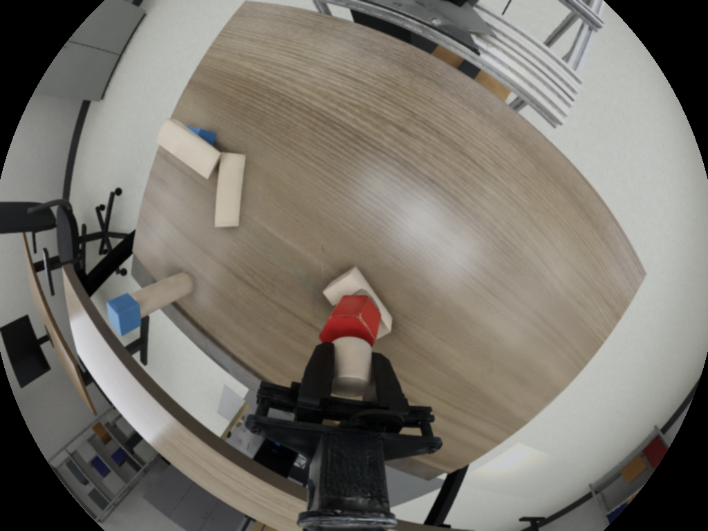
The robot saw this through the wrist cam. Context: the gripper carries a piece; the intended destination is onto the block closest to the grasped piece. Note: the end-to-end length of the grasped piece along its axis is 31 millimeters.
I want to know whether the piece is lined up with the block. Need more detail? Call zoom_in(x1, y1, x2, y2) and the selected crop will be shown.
zoom_in(310, 270, 430, 390)
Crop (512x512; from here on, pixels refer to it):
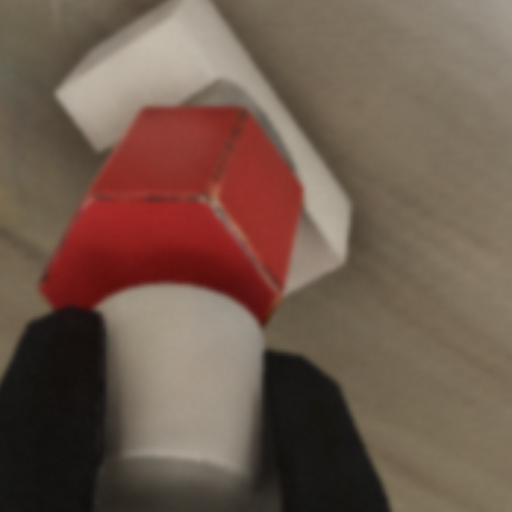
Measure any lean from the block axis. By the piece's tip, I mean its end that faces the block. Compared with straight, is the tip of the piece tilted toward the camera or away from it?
The tip is tilted 17° toward the camera.
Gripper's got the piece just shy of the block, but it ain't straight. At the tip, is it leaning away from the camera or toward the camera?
Toward
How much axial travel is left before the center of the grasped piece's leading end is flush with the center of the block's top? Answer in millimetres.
6.9 mm
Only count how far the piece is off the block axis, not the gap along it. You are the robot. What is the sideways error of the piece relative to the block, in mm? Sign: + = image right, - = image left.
+5.3 mm
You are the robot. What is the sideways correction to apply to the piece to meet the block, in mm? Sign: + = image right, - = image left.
-5.3 mm
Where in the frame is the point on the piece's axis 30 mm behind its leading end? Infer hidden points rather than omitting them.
(162, 499)
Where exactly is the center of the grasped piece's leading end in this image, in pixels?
(173, 337)
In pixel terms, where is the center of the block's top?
(155, 294)
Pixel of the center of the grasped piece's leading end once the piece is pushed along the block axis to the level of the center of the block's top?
(181, 314)
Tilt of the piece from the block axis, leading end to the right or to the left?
Left
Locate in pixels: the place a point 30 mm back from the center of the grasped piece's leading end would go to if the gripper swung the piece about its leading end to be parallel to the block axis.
(130, 451)
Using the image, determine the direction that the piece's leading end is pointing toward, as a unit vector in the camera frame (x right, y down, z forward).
[0.04, -0.57, 0.82]
